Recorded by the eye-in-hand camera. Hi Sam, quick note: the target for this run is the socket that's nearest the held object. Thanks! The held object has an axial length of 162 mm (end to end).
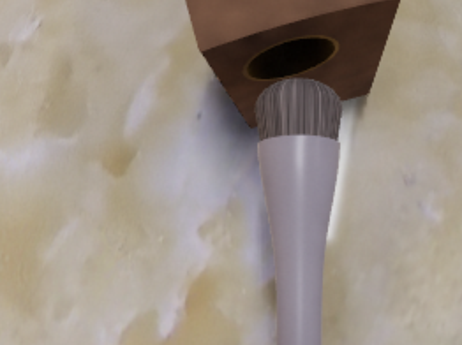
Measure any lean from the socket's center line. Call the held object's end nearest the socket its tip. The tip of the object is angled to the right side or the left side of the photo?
It is angled to the right side.
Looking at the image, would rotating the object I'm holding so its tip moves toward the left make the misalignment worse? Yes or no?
No
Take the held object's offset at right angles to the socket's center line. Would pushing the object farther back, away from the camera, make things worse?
No
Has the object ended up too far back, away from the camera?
No
